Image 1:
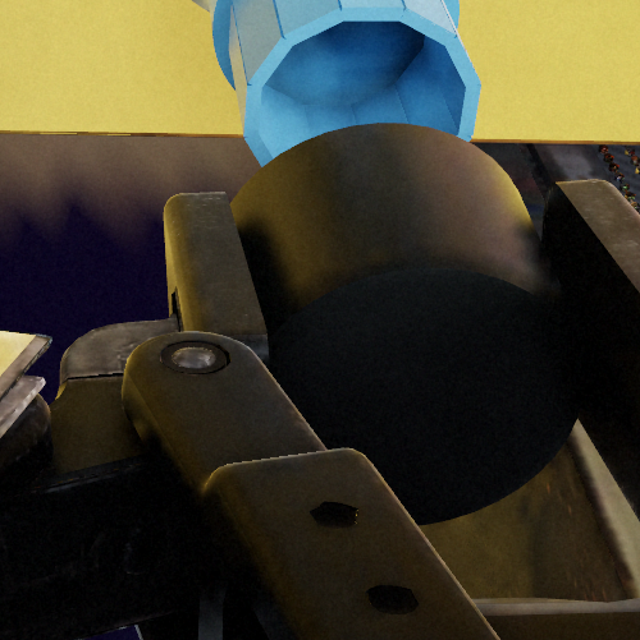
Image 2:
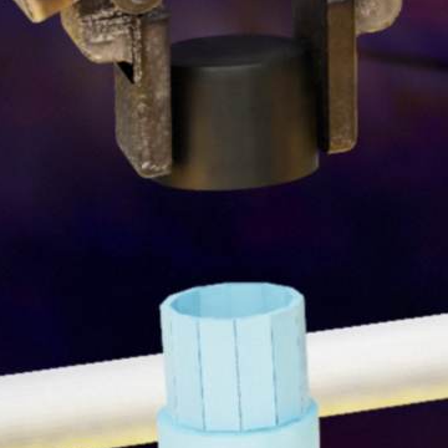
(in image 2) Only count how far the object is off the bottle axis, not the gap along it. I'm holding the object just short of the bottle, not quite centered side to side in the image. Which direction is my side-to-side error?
Rightward.

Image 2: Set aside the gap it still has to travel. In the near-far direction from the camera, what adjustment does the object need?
Move it nearer the camera.

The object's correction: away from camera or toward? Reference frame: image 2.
Toward the camera.

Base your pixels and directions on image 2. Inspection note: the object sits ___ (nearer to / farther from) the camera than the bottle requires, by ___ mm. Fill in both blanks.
Farther from, 3.8 mm
